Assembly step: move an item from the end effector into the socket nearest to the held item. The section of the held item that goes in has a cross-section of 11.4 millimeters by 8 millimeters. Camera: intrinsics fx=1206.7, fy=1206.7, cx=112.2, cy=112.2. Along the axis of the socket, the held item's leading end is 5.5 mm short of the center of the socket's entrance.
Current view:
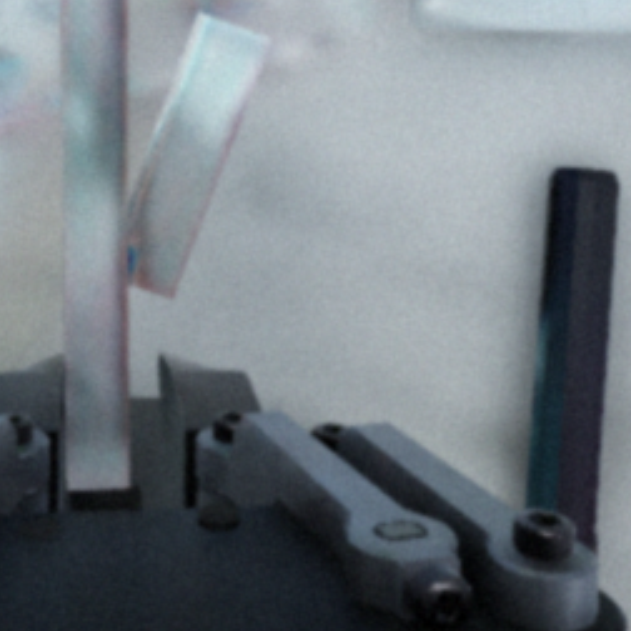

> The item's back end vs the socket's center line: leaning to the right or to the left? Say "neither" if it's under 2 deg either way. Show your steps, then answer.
Leading end at (96, 479)
50 mm back along its center line: (89, 209)
If it were straight, that would be at (110, 228)
The difference has a component of 23.0 px to the left
At about 5.93 px/mm, that's 23.0 / 5.93 = 3.9 mm
Its back end leans asin(3.9 / 50) = 4° that way, so its leading end points to the right
So: Left
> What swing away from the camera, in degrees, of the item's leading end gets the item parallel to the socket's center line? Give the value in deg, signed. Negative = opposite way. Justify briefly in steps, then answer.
If it were straight, the item would be seen about 52° from end-on
It's seen about 63° from end-on
Its back end leans 63 - 52 = 11° further from the camera, so its leading end points nearer to the camera
So: +11
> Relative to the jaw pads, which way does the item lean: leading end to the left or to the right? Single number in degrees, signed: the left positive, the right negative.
-1
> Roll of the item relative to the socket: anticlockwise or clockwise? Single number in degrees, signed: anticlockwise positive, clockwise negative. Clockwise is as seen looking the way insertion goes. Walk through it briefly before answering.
Across its leading end, its midline runs from (66, 481) to (127, 477)
Matched to the socket, that would run from (66, 480) to (127, 478)
So it's rolled about 1° anticlockwise
So: +1
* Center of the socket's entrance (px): (106, 503)
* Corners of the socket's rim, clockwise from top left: (69, 485), (140, 486), (144, 521), (69, 521)
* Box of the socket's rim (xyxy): [69, 485, 144, 521]
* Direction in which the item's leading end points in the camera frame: [0.02, 0.98, 0.18]
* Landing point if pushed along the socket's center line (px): (95, 504)
